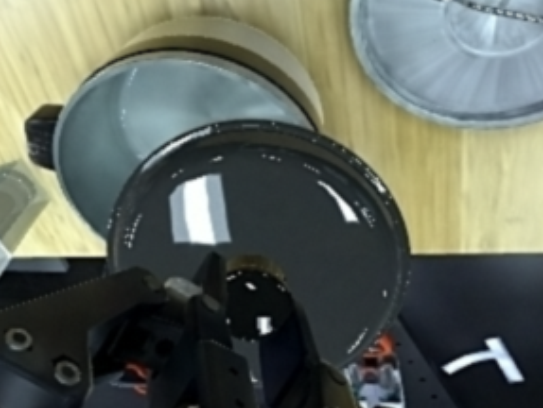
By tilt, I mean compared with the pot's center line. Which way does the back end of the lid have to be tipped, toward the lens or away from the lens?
Away from the lens
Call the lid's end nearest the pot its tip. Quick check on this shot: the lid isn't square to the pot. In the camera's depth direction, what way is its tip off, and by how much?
Away from the camera, 17°
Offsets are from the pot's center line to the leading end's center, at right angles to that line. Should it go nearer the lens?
Yes
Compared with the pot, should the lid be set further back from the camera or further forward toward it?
Further forward
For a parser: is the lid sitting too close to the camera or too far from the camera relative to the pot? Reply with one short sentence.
It is too far from the camera.
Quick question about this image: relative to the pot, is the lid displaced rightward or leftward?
It's displaced rightward.
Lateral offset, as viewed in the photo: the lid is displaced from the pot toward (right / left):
Right
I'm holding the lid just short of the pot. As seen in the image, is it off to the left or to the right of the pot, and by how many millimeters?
To the right, 35 mm
